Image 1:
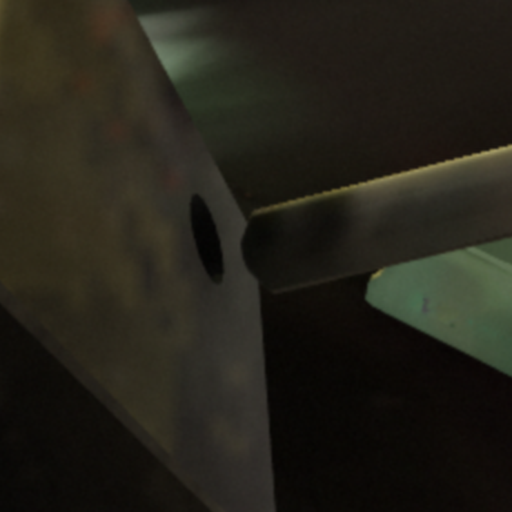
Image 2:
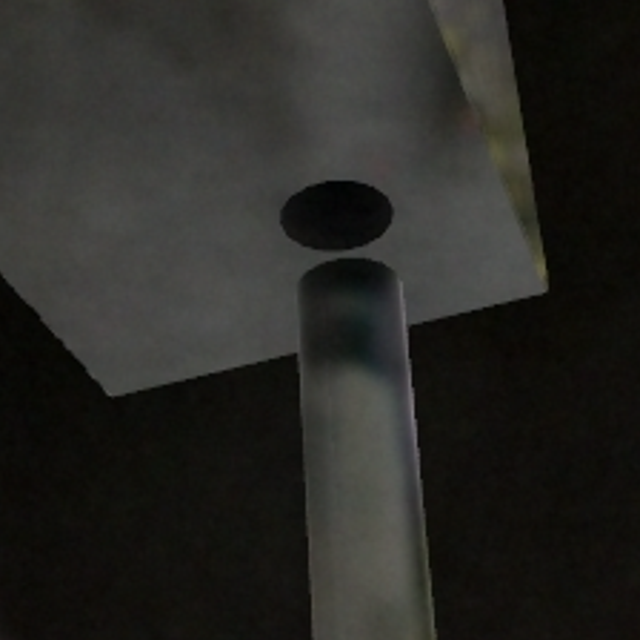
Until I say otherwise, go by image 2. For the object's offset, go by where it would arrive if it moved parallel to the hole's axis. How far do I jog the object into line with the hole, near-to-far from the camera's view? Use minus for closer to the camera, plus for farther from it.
-4 mm

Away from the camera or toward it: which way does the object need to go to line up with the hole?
toward
